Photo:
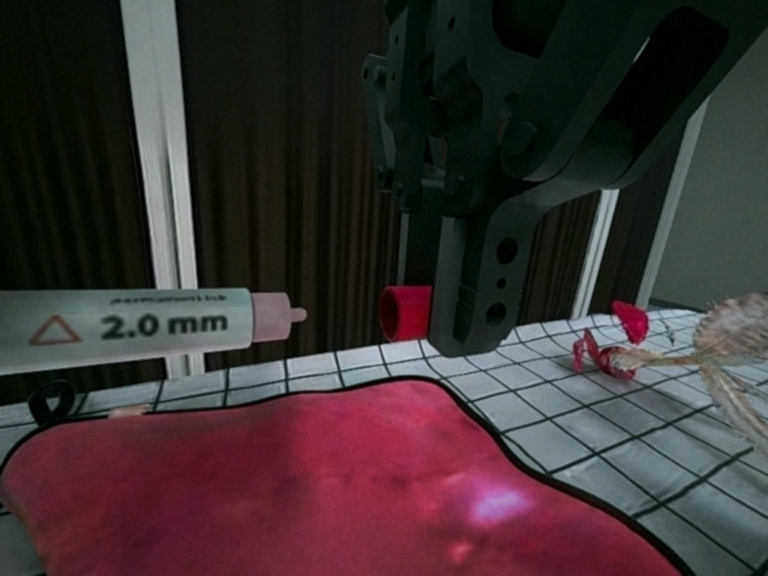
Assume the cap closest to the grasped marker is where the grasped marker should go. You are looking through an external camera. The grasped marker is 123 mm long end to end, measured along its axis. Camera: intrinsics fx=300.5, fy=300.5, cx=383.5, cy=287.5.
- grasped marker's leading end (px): (306, 314)
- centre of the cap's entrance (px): (388, 314)
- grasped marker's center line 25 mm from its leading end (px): (203, 320)
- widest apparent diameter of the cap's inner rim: 47 px
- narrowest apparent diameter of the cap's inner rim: 18 px
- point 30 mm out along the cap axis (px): (281, 322)
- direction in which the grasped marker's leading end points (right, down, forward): [0.84, -0.01, 0.54]
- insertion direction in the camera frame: [0.93, -0.04, 0.36]
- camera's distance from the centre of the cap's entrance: 8.9 cm
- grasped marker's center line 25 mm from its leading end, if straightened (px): (205, 321)
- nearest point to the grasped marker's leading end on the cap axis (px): (309, 320)
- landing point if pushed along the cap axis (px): (381, 308)

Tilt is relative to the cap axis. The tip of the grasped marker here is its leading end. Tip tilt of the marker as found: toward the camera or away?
As found, the tip is tilted 12° away from the camera.

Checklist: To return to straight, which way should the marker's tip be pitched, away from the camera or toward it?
The tip should be pitched 12° toward the camera.

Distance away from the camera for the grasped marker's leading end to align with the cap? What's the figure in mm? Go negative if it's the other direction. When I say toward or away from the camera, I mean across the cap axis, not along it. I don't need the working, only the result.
-5

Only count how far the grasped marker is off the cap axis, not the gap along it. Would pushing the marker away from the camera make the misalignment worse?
Yes

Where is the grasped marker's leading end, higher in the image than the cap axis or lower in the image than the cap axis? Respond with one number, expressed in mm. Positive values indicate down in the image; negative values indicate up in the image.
-2
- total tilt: 12°
